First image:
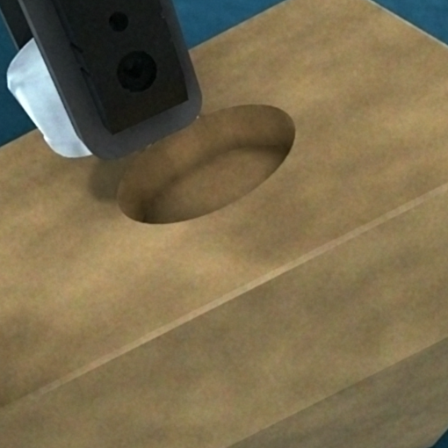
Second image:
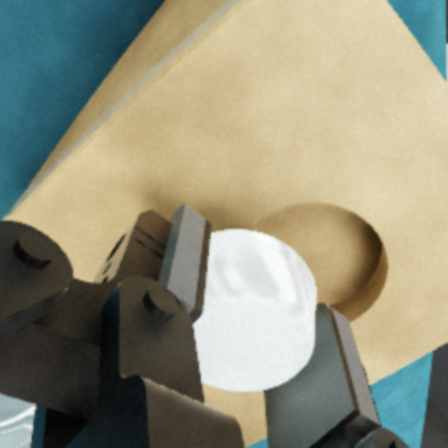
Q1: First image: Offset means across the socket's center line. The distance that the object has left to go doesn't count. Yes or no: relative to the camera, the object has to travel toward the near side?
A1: Yes

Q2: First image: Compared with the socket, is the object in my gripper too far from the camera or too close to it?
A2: It's too far from the camera.

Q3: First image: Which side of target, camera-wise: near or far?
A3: Far.

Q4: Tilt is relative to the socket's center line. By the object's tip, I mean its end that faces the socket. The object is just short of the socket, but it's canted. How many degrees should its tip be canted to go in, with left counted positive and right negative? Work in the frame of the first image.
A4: +5.1°

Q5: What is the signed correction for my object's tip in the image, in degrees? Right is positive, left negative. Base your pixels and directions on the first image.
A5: -5.1°

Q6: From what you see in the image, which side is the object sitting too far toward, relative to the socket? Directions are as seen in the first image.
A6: The left
